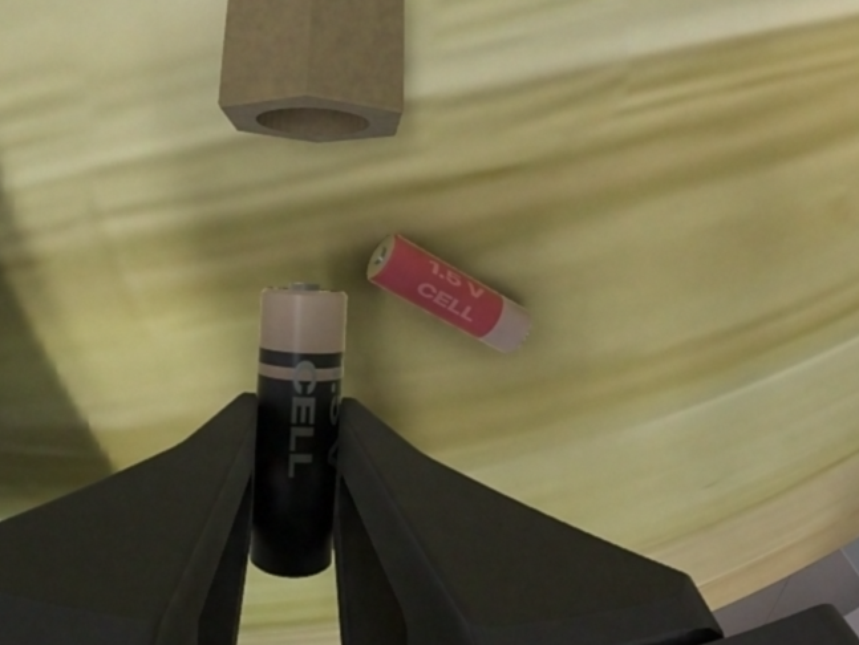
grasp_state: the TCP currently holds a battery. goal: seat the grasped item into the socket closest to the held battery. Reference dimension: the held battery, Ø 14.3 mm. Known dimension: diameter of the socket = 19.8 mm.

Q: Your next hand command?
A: It's lined up and straight, so slide it straight in.
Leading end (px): (304, 283)
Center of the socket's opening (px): (312, 122)
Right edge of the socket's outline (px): (370, 125)
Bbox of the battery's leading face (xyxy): [263, 281, 346, 285]
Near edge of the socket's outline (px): (313, 107)
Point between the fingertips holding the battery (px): (296, 424)
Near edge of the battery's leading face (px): (304, 284)
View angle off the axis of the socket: 76°
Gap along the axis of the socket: 27.6 mm
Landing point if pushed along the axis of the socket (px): (312, 122)
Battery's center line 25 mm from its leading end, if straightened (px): (298, 429)
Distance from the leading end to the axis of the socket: 0.2 mm
